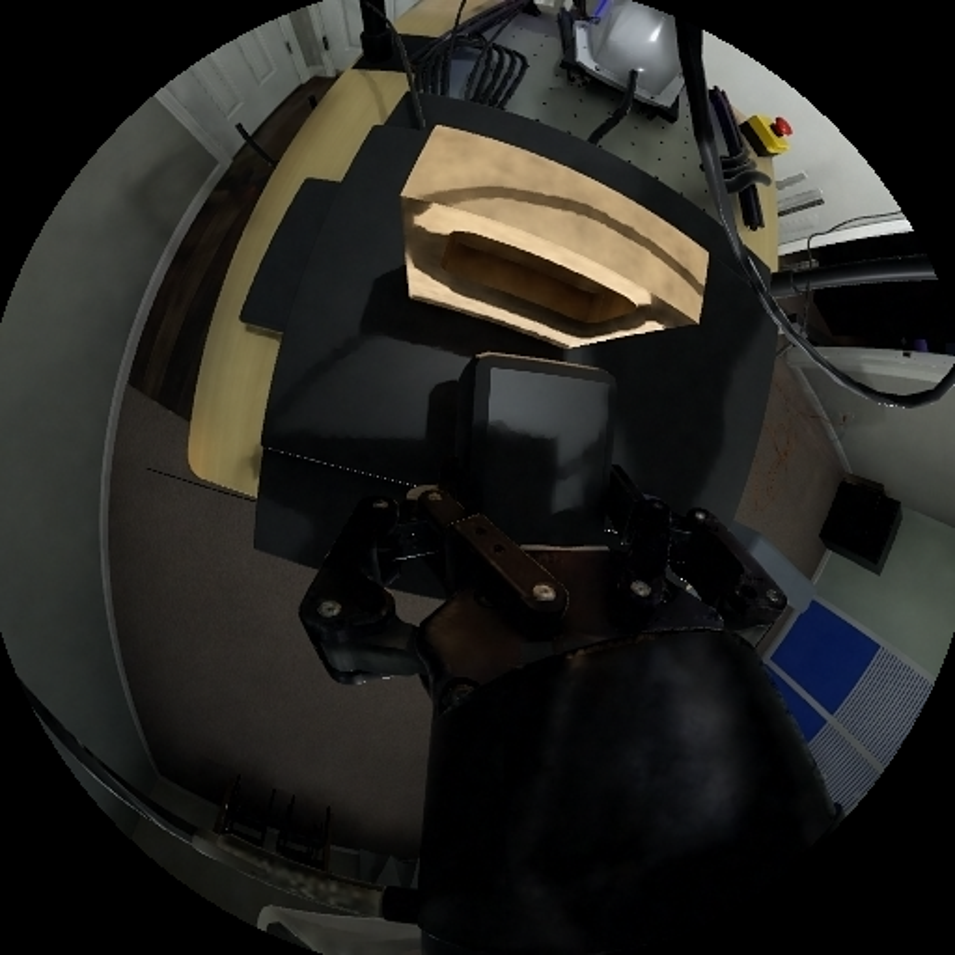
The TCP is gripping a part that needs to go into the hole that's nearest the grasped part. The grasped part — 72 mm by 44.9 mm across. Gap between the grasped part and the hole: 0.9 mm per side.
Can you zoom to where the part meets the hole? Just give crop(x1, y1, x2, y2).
crop(290, 140, 820, 670)
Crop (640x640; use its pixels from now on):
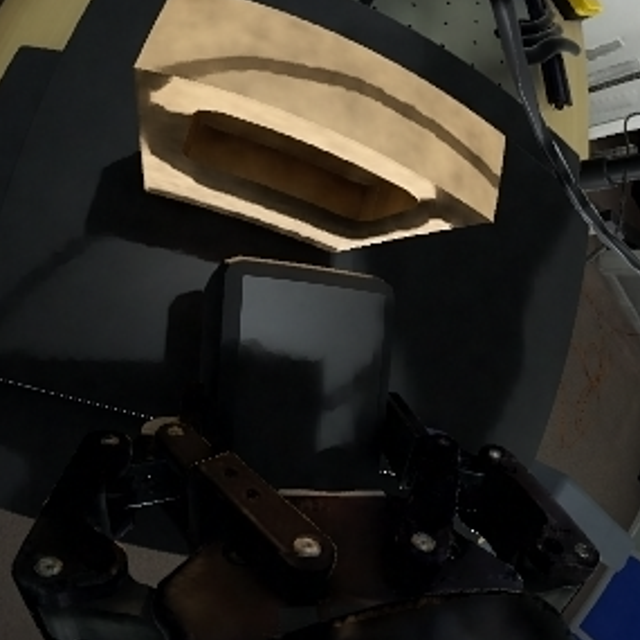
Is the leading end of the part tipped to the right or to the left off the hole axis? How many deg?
left, 13°
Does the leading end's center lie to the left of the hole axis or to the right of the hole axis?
right
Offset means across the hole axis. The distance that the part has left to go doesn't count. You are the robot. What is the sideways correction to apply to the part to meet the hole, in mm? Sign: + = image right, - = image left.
-11.2 mm
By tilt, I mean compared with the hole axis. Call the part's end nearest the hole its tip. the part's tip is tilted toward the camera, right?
no
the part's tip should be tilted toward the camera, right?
yes
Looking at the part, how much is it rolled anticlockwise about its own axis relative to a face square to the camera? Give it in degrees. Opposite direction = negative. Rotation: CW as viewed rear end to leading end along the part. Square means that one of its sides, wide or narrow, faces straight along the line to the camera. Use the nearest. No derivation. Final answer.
-20
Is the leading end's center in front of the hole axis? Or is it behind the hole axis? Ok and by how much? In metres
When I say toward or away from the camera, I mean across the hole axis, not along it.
behind, 0.0399 m
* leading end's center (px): [298, 271]
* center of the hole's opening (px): [295, 172]
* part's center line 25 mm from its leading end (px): [295, 332]
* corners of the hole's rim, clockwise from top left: [191, 103], [430, 203], [360, 224], [180, 158]
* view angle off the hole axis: 68°
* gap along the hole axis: 0.0257 m
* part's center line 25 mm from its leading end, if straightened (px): [281, 329]
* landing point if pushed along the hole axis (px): [315, 214]
